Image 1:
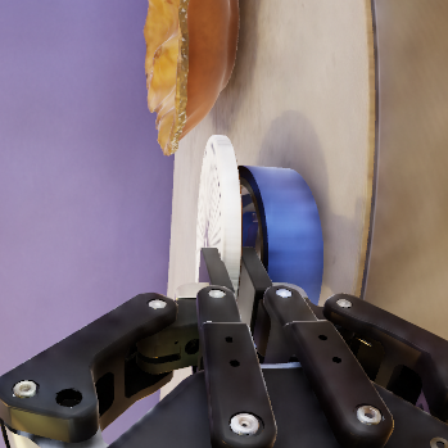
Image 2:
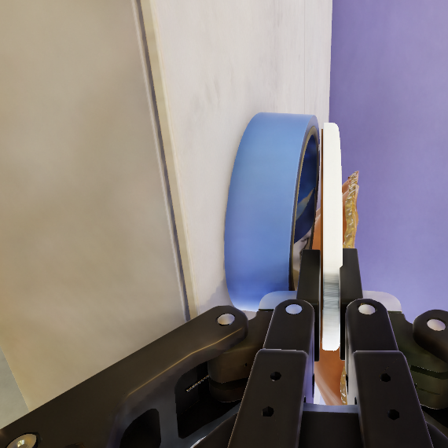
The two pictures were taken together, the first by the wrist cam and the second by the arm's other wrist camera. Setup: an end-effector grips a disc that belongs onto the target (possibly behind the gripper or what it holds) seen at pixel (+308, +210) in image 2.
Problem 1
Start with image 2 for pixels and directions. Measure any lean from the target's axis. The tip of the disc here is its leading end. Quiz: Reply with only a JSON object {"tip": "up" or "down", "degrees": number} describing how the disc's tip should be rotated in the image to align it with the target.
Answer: {"tip": "up", "degrees": 4.7}

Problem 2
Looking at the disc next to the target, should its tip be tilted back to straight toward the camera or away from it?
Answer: Its tip should be tilted back away from the camera.

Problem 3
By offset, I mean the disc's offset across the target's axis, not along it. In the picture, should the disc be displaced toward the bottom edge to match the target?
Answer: No

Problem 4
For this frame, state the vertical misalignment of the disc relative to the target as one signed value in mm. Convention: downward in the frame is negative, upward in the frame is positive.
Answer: -8.6 mm

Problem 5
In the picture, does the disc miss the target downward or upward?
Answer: It misses downward in the picture.

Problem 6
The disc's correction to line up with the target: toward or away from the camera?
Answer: Toward

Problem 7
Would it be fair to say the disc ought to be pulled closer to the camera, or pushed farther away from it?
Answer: pulled
